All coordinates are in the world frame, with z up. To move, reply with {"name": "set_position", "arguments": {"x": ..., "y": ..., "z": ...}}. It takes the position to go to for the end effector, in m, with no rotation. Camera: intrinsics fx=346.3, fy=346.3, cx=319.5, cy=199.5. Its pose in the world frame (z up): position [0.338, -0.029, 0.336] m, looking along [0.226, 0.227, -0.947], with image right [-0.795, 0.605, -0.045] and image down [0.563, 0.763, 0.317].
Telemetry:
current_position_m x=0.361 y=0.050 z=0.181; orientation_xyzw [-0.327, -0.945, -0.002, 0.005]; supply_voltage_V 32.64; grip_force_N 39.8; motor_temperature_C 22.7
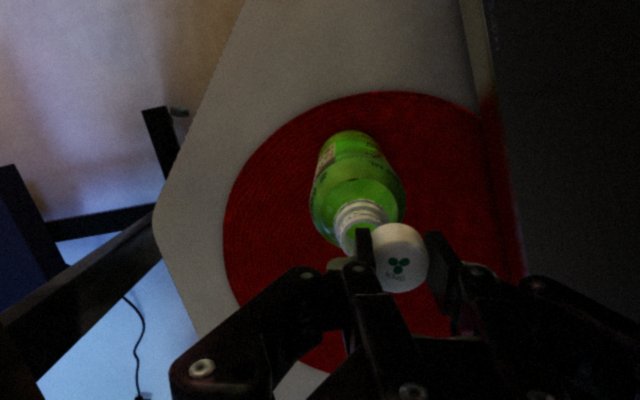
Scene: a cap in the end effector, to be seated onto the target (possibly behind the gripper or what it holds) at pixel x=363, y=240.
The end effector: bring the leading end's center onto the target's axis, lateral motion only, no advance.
{"name": "set_position", "arguments": {"x": 0.372, "y": 0.041, "z": 0.181}}

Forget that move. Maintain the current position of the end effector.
{"name": "set_position", "arguments": {"x": 0.361, "y": 0.050, "z": 0.181}}
